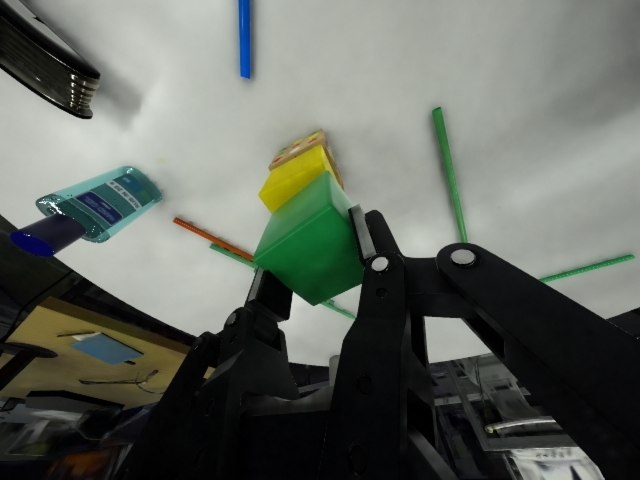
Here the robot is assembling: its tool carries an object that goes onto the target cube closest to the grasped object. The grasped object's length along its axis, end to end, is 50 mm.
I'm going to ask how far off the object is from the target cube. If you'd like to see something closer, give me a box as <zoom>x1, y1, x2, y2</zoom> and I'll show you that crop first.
<zoom>200, 120, 430, 350</zoom>
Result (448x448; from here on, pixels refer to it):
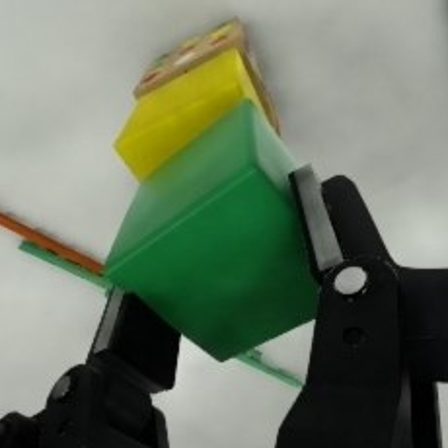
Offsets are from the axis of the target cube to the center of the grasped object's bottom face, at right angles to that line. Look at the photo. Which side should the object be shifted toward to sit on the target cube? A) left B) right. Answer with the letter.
A
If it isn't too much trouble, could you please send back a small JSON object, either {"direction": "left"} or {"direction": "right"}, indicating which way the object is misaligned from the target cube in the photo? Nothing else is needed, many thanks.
{"direction": "right"}
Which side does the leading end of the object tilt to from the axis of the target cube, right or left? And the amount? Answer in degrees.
Right, 1 deg
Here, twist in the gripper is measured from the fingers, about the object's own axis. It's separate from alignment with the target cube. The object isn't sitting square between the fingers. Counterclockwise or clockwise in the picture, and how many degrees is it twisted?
Counterclockwise, 7°
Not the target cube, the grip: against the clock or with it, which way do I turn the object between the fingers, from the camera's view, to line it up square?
with
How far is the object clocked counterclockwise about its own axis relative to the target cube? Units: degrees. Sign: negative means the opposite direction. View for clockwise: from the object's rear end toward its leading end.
12
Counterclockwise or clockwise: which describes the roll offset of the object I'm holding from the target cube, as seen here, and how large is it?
Counterclockwise, 12°.
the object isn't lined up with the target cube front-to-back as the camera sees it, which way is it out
back, away from the camera
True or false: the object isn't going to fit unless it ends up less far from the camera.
True
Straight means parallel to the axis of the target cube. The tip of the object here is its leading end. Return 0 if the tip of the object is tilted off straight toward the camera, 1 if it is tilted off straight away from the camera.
1
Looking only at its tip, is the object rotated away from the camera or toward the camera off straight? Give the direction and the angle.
Away from the camera, 3°
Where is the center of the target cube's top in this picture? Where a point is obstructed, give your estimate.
(206, 174)
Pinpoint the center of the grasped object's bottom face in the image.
(234, 190)
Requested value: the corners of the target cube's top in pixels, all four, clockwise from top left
(110, 146), (237, 81), (292, 200), (183, 243)
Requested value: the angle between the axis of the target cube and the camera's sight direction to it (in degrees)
30 deg
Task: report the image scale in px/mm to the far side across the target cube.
2.4
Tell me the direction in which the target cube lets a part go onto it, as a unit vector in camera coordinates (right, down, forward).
[-0.01, -0.63, 0.78]
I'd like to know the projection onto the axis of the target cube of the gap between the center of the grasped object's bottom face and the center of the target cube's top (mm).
5 mm
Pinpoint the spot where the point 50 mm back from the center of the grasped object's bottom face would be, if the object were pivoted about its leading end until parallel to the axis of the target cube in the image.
(236, 292)
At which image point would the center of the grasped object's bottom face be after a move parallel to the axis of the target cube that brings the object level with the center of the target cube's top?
(234, 183)
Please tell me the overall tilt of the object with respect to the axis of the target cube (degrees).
3 deg
